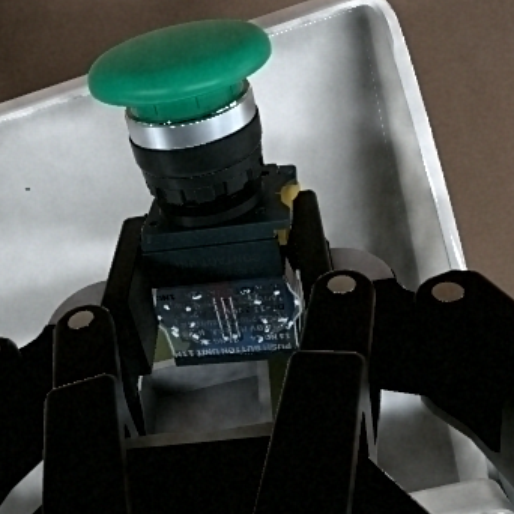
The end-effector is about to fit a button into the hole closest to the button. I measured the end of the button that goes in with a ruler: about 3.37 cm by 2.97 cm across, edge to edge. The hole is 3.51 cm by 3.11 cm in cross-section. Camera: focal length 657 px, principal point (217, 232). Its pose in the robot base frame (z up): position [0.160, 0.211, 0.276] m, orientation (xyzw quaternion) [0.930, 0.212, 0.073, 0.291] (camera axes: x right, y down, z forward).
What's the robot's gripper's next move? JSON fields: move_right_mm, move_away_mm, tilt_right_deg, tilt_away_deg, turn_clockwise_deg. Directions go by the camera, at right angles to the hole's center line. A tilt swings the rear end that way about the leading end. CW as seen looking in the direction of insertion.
{"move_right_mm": -20.0, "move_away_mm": -5.7, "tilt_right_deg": -8, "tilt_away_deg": -1, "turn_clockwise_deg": -5}

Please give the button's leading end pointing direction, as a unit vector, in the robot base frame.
[0.61, -0.79, 0.06]

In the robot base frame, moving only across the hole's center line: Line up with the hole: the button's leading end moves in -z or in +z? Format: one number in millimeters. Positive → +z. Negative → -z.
11.6

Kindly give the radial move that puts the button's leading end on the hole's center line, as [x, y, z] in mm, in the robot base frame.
[-12.2, -12.2, 11.6]

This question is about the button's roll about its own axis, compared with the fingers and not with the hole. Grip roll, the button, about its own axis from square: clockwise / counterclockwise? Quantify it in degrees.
5° clockwise

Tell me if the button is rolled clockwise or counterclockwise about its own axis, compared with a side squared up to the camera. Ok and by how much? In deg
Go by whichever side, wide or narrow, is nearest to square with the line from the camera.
13° clockwise
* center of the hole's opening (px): (196, 400)
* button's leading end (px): (241, 325)
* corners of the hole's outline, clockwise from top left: (142, 372), (255, 344), (261, 434), (131, 462)
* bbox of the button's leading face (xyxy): [176, 287, 300, 367]
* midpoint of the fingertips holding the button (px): (224, 232)
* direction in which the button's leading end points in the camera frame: [0.20, 0.83, 0.51]
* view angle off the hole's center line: 45°
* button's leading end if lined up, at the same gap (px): (181, 372)
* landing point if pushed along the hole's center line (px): (254, 354)
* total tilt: 8°
